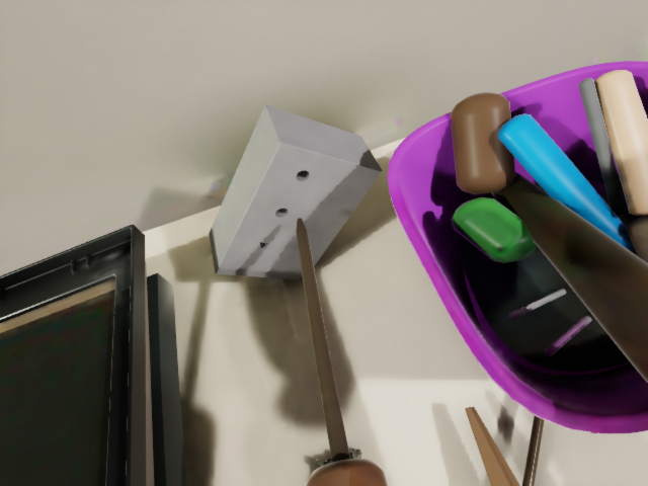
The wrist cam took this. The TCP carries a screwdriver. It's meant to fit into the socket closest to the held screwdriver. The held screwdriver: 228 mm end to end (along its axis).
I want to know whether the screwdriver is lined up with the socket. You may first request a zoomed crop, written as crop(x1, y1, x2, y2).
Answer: crop(240, 160, 350, 270)
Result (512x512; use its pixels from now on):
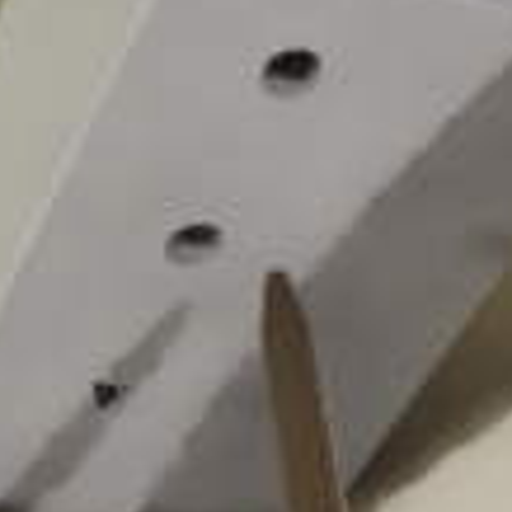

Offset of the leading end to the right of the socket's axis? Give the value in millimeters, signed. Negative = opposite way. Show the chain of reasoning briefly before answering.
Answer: Leading end at (276, 278), socket at (194, 245)
Gap along the axis ≈ 10.8 mm
Pushed straight in, it lands at (249, 205)
Its miss has a component of 65.1 px to the right
Scale that way ≈ 9.48 px/mm
Offset = 65.1 / 9.48 = 6.9 mm
Answer: 6.9

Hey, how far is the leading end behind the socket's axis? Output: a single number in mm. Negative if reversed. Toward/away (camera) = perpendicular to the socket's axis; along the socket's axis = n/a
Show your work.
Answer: Leading end at (276, 278), socket at (194, 245)
Gap along the axis ≈ 10.8 mm
Pushed straight in, it lands at (249, 205)
Its miss has a component of 19.3 px toward the viewer
Scale that way ≈ 6.6 px/mm
Offset = 19.3 / 6.6 = 2.9 mm
Answer: -2.9

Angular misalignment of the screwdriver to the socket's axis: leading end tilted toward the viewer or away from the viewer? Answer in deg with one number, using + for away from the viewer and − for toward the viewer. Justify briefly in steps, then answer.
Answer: Leading end at (276, 278)
20 mm back along its center line: (300, 418)
If it were straight, that would be at (330, 425)
The difference has a component of 14.2 px toward the viewer
At about 6.39 px/mm, that's 14.2 / 6.39 = 2.2 mm
Its tail end leans asin(2.2 / 20) = 6° that way, so its leading end points away from the viewer
Answer: 6

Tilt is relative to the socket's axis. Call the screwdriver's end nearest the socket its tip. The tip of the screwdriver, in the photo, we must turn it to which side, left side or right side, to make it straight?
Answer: left
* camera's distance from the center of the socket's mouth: 19.7 cm
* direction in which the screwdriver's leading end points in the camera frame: [-0.16, -0.70, 0.69]
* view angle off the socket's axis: 46 degrees
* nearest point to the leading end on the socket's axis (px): (218, 317)
